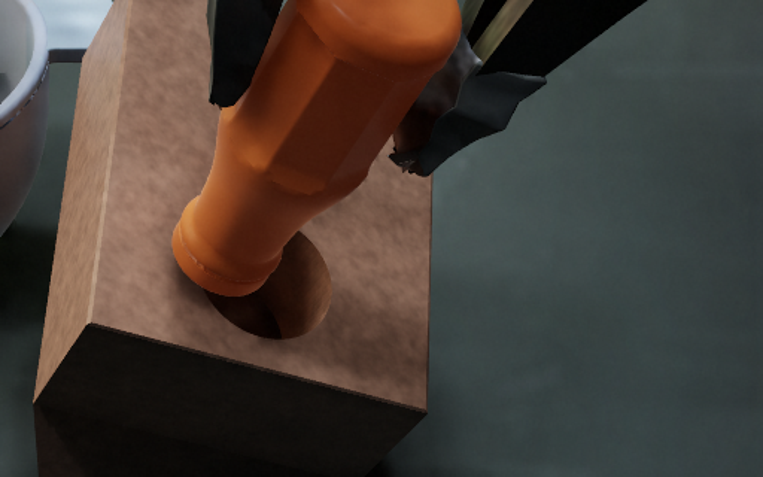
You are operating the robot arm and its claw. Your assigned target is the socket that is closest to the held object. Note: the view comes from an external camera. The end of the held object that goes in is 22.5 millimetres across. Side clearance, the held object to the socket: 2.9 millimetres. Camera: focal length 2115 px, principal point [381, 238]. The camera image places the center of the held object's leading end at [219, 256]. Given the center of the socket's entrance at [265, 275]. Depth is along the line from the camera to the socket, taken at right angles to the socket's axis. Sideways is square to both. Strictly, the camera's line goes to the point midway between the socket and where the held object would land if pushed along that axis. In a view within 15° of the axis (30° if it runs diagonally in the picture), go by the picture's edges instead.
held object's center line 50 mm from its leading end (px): [327, 88]
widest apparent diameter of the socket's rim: 145 px
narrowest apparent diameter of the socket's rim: 114 px
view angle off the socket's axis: 38°
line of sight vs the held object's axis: 45°
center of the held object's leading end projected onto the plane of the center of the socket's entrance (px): [212, 264]
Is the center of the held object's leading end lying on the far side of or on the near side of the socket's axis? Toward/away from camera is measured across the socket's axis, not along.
near side
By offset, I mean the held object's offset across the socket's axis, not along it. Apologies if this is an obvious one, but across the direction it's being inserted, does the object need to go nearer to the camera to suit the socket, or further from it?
further
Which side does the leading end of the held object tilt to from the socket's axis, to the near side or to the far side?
near side
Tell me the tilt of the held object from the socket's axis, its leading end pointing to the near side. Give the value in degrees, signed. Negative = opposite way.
7
